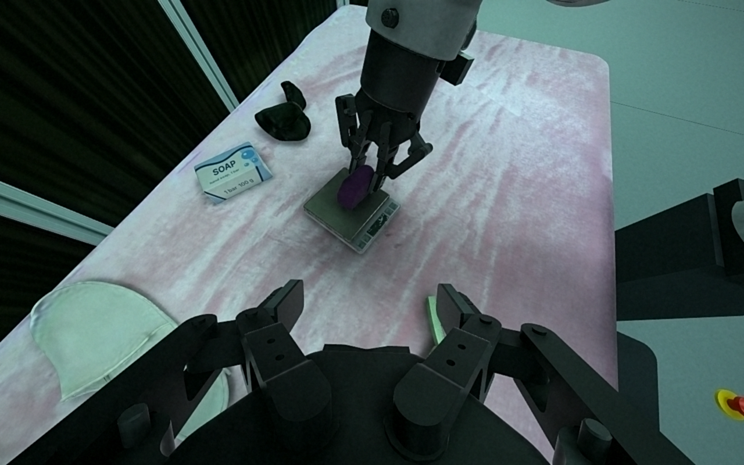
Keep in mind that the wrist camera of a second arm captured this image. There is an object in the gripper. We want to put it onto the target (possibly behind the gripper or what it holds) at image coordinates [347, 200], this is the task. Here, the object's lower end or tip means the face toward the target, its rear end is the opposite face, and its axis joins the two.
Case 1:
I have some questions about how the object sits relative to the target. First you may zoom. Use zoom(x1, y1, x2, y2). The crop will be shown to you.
zoom(260, 100, 450, 290)
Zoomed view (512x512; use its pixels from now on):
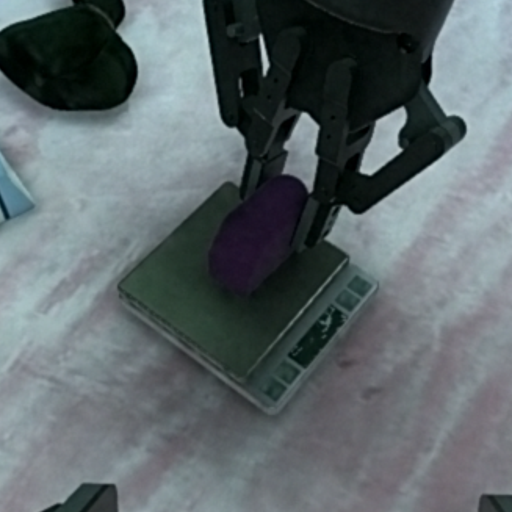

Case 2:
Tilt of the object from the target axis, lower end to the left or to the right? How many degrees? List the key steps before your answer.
Lower end at [260, 250]
30 mm back along its center line: [265, 216]
If it were straight, that would be at [257, 217]
The difference has a component of 8.3 px to the right
At about 1.93 px/mm, that's 8.3 / 1.93 = 4.3 mm
Its rear end leans asin(4.3 / 30) = 8° that way, so its lower end points to the left
Final answer: 8 degrees left

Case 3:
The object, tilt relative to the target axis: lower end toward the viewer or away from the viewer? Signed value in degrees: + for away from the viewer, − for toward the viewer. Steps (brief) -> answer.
If it were straight, the object would be seen about 35° from end-on
It's seen about 36° from end-on
Its rear end leans 36 - 35 = 1° away from the viewer, so its lower end points toward the viewer
Final answer: -1

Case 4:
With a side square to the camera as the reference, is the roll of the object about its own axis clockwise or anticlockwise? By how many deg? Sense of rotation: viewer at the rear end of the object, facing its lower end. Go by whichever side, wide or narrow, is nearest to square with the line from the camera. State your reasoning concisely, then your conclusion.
Across its lower end, its midline runs from [242, 237] to [279, 264]
Square to the camera, that would run from [236, 247] to [285, 254]
So it's rolled about 34° clockwise
Final answer: 34 degrees clockwise

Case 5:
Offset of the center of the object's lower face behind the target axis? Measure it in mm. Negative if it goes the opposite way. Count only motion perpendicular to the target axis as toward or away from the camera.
5.6

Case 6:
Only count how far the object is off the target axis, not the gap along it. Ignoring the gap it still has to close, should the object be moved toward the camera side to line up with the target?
Yes

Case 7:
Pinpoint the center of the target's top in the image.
[235, 270]

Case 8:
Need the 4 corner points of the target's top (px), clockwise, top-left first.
[113, 286], [228, 176], [353, 255], [243, 382]

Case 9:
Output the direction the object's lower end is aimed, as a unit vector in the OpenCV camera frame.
[-0.14, 0.44, 0.89]

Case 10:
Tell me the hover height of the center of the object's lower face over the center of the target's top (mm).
7.6

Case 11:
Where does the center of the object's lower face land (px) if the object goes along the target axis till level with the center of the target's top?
[261, 258]
